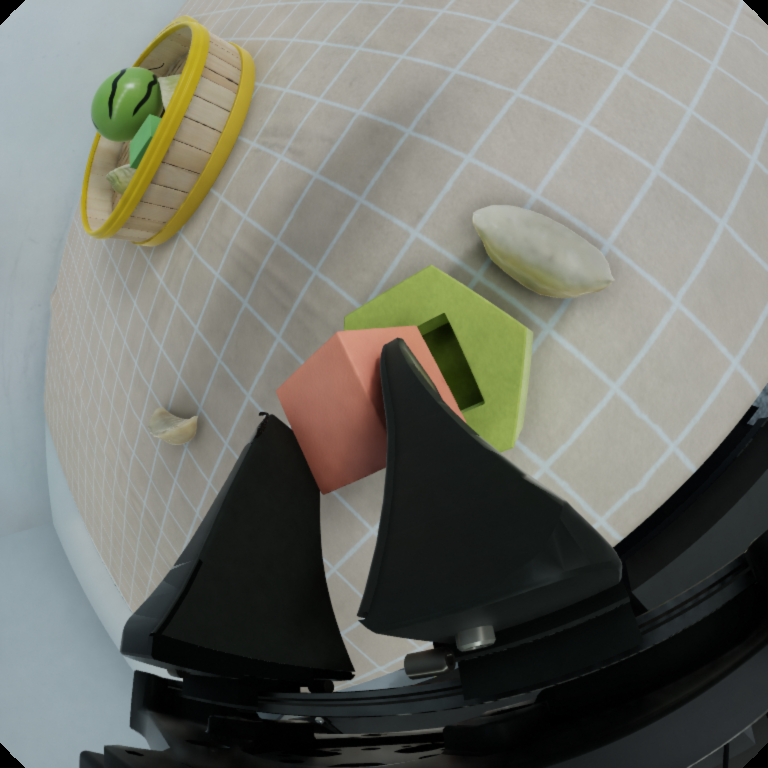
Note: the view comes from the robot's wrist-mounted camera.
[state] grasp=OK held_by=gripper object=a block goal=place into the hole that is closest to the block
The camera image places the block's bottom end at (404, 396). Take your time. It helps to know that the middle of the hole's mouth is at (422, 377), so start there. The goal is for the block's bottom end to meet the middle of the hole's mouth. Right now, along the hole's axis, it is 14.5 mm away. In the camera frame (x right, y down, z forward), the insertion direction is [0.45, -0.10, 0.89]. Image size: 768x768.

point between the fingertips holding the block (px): (342, 401)
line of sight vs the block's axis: 38 degrees
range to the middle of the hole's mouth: 13.4 cm

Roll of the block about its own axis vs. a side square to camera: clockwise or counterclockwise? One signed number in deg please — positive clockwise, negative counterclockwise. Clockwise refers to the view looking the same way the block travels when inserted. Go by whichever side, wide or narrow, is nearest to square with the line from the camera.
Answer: -11
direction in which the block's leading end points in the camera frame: [0.63, -0.17, 0.76]
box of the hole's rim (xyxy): [366, 311, 485, 437]

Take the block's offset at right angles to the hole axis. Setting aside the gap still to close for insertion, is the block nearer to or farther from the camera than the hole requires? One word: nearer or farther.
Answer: farther

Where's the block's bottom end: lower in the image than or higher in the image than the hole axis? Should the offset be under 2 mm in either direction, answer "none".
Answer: lower

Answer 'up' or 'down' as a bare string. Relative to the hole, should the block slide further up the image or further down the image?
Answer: up

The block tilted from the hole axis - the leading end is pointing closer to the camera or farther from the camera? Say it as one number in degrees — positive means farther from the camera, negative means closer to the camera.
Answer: -13

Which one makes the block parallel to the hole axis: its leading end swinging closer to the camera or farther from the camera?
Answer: farther
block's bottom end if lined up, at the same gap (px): (407, 380)

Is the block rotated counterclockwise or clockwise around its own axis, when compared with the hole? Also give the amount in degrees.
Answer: 5 degrees counterclockwise
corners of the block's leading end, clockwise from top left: (351, 374), (416, 324), (468, 423), (393, 459)
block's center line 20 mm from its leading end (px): (364, 409)
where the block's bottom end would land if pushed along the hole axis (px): (420, 391)
